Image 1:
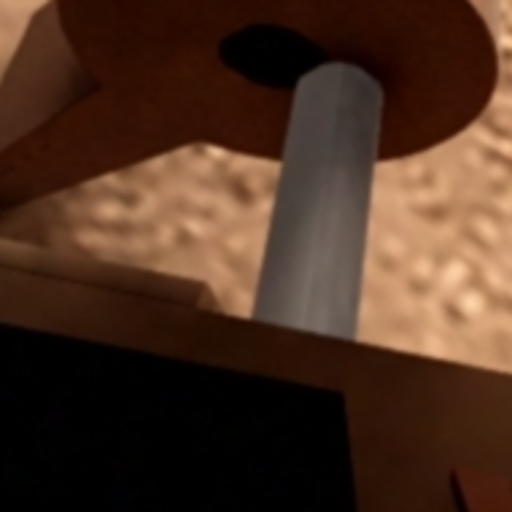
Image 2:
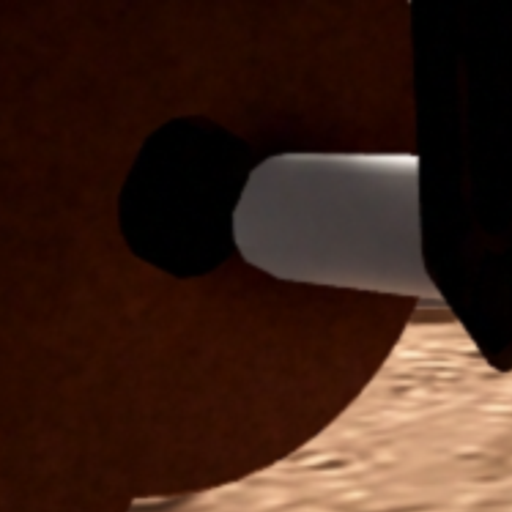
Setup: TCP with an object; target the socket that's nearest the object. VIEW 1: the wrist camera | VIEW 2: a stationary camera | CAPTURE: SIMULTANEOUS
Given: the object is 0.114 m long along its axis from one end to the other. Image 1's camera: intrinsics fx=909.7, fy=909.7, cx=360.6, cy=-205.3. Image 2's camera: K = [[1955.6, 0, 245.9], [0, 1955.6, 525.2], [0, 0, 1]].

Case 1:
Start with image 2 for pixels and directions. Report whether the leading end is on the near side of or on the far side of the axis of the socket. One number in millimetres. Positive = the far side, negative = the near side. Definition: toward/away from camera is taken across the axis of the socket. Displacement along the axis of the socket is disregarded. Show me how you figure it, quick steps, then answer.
Image 2: leading end at (285, 216), socket at (190, 197)
Image 1: leading end at (339, 91), socket at (273, 57)
Let g be the gap along the axis, d the offset away from image 2's camera, and s the offset downward in image 2
s ≈ -1.4 mm
In image 2 it looks 10.0 mm out along the axis: 0.49 g + 0.87 d + 0.01 s = 10.0
In image 1 it looks 2.6 mm out along the axis: 0.86 g + 0.22 d + 0.47 s = 2.6
Solving: g = 1.0 mm, d = 11.0 mm
=> 11.0
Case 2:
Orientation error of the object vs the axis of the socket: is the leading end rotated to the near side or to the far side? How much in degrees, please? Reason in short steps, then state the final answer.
If it were straight, the object would be seen about 32° from end-on
It's seen about 29° from end-on
Its tail end leans 32 - 29 = 3° to the near side, so its leading end points to the far side
=> far side, 3°
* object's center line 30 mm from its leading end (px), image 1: (307, 299)
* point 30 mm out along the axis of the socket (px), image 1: (223, 277)
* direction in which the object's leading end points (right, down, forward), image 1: [0.11, -0.55, 0.83]
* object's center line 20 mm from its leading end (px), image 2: (388, 224)
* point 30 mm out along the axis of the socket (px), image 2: (346, 253)
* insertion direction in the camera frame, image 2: [-0.49, -0.30, 0.82]
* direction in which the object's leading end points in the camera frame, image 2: [-0.47, -0.17, 0.86]
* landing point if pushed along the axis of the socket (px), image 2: (280, 215)
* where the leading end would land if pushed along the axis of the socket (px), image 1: (340, 85)
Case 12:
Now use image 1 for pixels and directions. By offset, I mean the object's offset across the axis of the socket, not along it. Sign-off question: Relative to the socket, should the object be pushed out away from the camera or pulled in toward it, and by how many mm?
In toward the camera, 3.9 mm
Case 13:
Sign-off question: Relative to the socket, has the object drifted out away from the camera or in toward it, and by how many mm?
Out away from the camera, 3.9 mm
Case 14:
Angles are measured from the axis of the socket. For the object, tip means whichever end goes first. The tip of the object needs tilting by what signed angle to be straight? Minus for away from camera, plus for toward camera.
+8°
